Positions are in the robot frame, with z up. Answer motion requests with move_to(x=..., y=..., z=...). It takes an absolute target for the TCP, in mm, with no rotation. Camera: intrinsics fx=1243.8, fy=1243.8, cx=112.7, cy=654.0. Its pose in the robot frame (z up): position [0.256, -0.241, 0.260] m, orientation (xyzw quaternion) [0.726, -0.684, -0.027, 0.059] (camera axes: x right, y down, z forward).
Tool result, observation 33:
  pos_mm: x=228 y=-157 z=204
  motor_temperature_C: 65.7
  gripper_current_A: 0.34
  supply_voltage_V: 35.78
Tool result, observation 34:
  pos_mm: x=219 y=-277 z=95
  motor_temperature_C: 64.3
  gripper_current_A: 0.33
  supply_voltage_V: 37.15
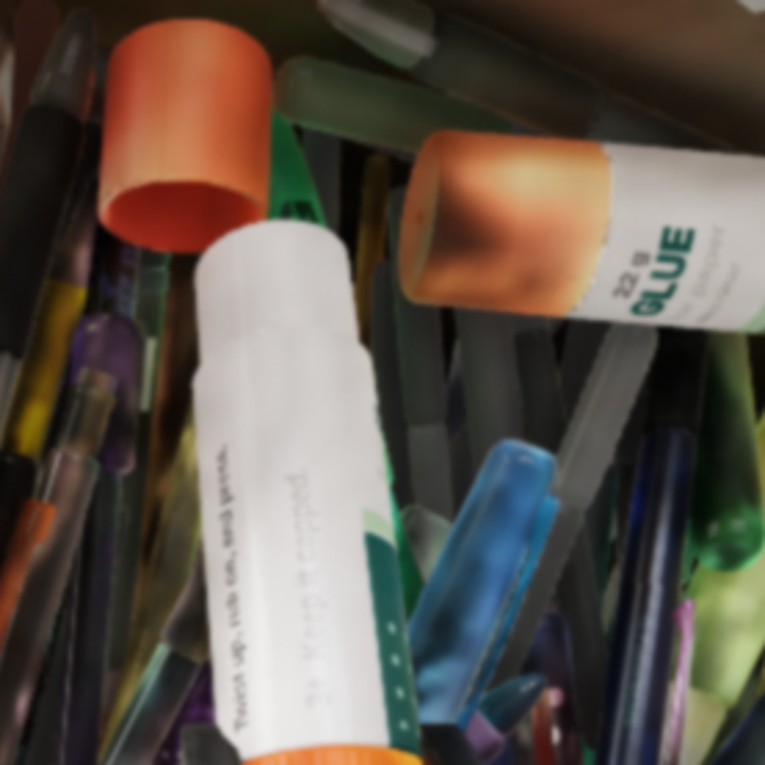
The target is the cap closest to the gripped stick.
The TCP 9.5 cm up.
move_to(x=219, y=-277, z=190)

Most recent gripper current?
0.33 A

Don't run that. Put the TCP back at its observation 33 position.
move_to(x=228, y=-157, z=204)
